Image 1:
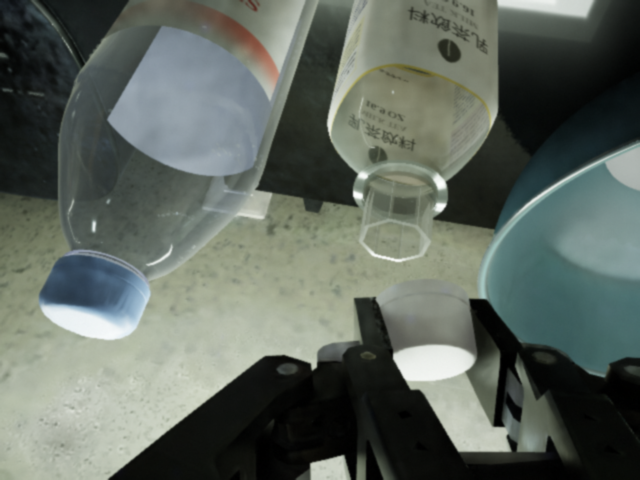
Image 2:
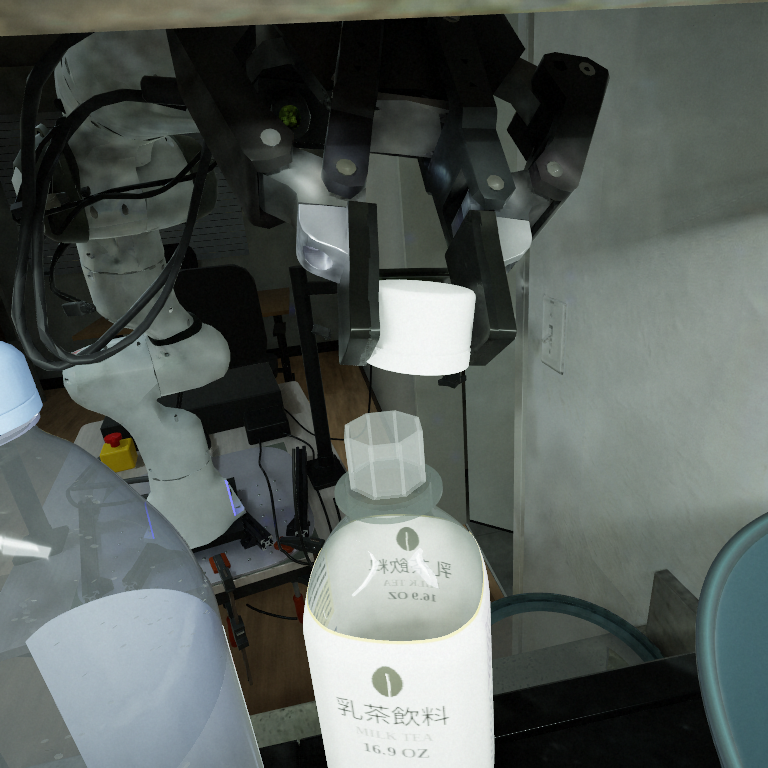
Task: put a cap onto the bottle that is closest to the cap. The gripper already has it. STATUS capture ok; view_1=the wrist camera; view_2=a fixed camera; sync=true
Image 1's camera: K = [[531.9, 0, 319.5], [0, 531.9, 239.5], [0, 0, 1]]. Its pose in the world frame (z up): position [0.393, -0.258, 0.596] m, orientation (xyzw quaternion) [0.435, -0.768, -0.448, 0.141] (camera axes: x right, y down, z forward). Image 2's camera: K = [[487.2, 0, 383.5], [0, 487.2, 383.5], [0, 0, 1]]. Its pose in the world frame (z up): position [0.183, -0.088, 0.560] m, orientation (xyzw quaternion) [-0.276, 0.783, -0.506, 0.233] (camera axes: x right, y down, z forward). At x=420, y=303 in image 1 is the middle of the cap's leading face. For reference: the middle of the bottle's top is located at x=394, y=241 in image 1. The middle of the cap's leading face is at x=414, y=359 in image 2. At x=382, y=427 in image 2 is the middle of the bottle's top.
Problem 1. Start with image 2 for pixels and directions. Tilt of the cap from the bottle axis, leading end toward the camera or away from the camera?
toward
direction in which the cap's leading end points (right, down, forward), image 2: [-0.07, 0.95, 0.31]
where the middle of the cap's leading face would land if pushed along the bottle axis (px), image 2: x=419, y=425
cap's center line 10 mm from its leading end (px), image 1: x=424, y=332
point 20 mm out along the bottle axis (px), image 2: x=376, y=362
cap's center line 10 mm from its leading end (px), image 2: x=418, y=323
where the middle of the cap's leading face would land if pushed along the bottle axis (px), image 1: x=424, y=250
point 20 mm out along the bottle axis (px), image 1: x=387, y=294
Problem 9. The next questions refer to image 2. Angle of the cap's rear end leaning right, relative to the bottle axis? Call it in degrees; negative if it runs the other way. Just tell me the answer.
9
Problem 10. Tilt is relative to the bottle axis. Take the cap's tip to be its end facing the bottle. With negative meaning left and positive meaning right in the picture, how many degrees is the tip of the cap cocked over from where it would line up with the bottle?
-9°
